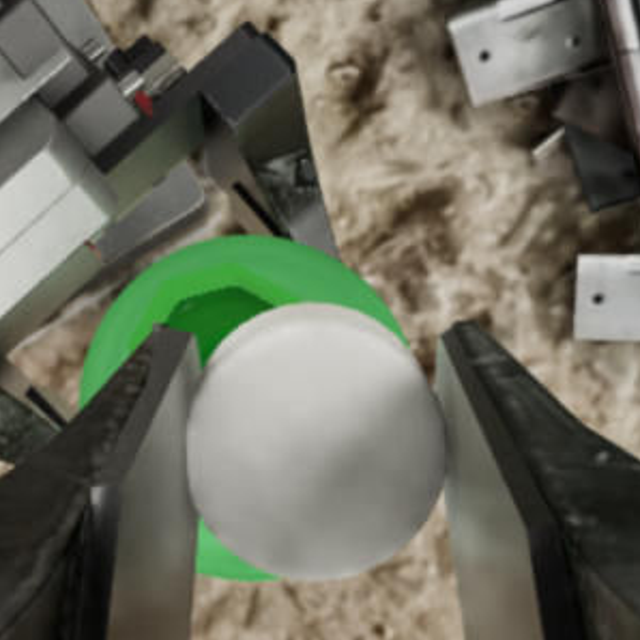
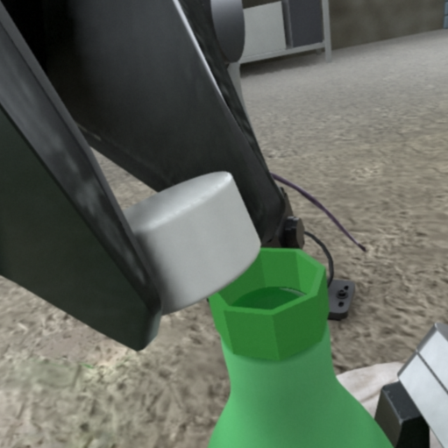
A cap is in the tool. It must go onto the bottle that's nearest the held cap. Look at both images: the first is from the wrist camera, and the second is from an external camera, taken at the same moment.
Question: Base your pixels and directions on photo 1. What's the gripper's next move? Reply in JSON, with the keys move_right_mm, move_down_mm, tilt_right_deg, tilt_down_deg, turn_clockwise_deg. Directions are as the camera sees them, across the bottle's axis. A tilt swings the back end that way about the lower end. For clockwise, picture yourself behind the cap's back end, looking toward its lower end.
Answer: {"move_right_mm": -11.6, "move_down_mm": -8.9, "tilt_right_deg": -1, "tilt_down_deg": -16, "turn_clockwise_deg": 0}

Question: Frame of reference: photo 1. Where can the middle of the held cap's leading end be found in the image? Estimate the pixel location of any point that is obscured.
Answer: (311, 422)

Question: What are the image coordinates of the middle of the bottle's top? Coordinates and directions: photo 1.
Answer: (221, 354)

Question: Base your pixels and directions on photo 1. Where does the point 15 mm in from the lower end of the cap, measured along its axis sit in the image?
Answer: (315, 453)

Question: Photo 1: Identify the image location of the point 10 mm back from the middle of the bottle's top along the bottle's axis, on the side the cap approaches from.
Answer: (216, 346)

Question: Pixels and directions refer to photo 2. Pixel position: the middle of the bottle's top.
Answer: (264, 277)

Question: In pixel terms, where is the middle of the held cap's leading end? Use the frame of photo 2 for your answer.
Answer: (190, 274)

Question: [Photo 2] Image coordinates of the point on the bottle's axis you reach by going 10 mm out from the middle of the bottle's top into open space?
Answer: (257, 234)

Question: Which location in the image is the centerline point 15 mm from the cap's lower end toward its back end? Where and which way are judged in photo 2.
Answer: (155, 205)

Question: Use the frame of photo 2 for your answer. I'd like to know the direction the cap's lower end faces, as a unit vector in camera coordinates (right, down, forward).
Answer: [0.40, 0.87, 0.28]

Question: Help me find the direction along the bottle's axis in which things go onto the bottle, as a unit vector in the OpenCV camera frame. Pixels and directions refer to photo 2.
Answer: [0.19, 0.87, 0.46]

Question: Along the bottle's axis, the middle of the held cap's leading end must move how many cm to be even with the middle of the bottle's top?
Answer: 0.59 cm

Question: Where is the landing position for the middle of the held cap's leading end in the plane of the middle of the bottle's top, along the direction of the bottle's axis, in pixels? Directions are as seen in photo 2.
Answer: (196, 298)

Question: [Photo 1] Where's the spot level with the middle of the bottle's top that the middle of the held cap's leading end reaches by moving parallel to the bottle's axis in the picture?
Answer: (311, 424)

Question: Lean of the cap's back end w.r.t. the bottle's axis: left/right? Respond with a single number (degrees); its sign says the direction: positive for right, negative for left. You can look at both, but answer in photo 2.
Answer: -12
